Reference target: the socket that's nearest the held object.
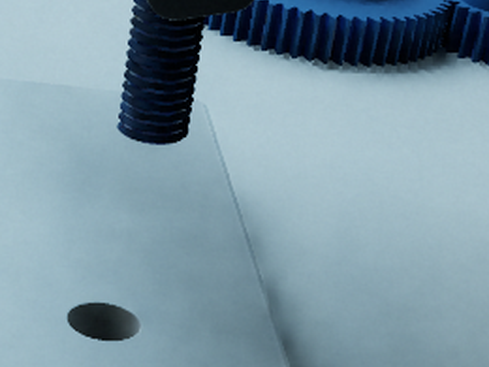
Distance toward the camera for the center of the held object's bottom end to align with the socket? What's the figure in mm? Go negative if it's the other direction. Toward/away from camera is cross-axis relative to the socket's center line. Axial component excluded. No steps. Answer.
0.7
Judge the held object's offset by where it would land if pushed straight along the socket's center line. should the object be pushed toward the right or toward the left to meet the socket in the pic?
toward the left
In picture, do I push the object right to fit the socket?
No
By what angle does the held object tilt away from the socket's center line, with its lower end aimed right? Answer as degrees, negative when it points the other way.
1
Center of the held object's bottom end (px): (152, 130)
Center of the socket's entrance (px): (104, 320)
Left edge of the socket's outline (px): (68, 315)
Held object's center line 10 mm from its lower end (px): (163, 49)
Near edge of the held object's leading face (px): (150, 145)
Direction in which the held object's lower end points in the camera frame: [-0.18, 0.83, 0.53]
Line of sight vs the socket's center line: 60 deg
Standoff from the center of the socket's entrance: 26.1 mm
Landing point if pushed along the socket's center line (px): (124, 321)
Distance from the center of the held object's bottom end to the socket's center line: 2.6 mm
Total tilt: 1 deg
